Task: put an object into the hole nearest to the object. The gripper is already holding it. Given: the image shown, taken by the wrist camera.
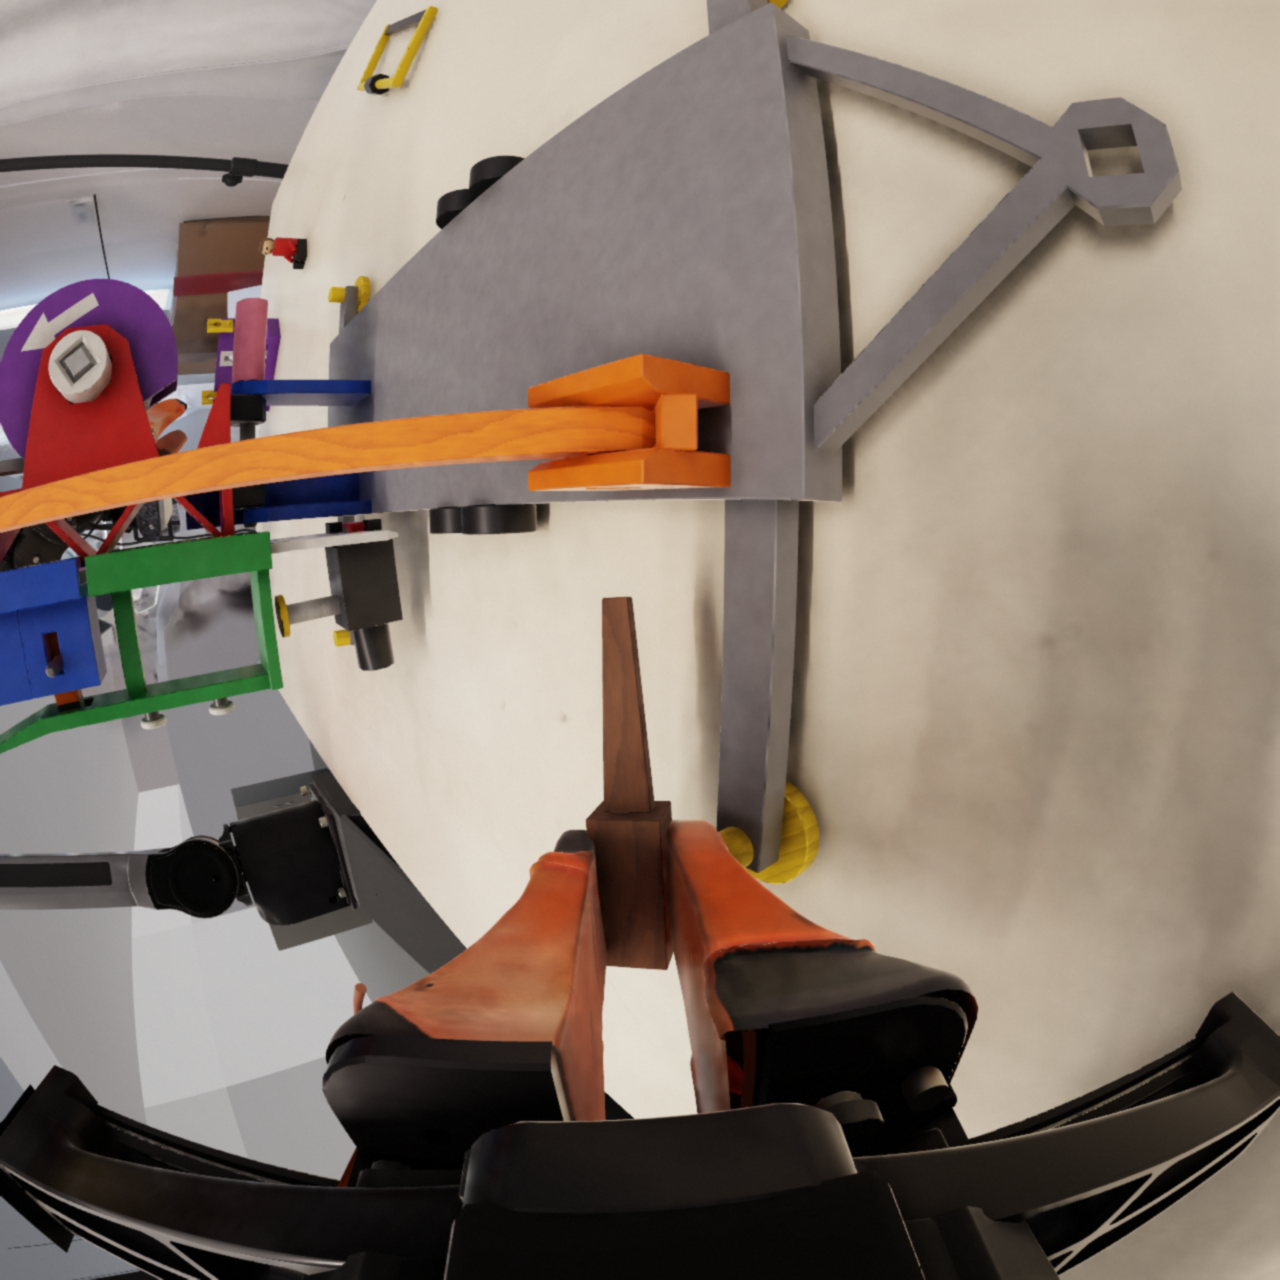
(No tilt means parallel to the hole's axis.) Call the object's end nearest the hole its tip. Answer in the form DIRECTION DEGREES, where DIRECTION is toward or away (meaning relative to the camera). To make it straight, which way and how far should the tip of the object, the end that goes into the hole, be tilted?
toward 10
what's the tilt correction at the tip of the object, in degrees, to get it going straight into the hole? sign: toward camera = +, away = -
+10°
